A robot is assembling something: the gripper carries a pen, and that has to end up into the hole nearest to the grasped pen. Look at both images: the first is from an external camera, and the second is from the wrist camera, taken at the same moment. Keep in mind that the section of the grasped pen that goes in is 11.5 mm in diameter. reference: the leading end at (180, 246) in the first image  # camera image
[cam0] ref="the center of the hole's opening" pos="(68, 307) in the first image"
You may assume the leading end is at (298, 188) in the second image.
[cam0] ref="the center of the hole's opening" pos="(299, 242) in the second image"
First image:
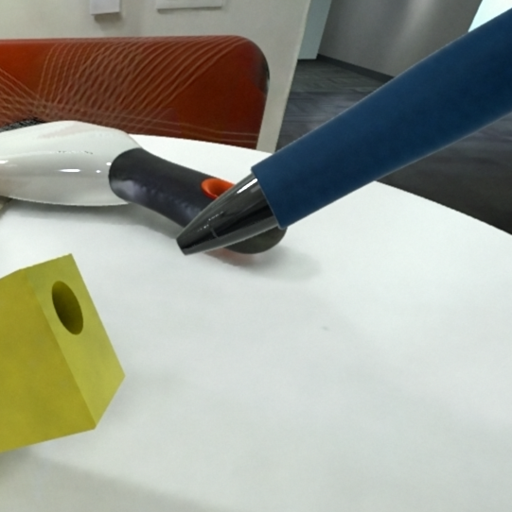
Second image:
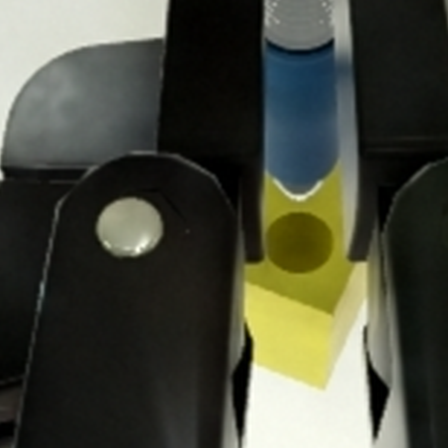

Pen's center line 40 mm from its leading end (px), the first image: (446, 98)
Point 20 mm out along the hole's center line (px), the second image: (300, 190)
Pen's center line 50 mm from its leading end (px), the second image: (301, 29)
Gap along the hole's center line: 26.1 mm
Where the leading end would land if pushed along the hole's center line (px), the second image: (297, 256)
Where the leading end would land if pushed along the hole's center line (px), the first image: (61, 296)
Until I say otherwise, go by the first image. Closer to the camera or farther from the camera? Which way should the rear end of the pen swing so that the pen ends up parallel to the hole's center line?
Farther
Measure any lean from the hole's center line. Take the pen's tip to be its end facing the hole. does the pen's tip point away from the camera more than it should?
yes
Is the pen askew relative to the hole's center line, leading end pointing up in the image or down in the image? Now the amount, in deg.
Down, 7°
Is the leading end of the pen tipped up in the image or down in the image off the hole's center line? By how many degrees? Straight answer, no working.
Down, 7°
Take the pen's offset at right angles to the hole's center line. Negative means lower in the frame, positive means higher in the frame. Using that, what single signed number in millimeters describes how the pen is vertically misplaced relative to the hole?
+2.7 mm
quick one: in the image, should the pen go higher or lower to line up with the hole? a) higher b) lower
b
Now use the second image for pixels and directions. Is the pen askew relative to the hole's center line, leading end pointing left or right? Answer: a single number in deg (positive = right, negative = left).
0
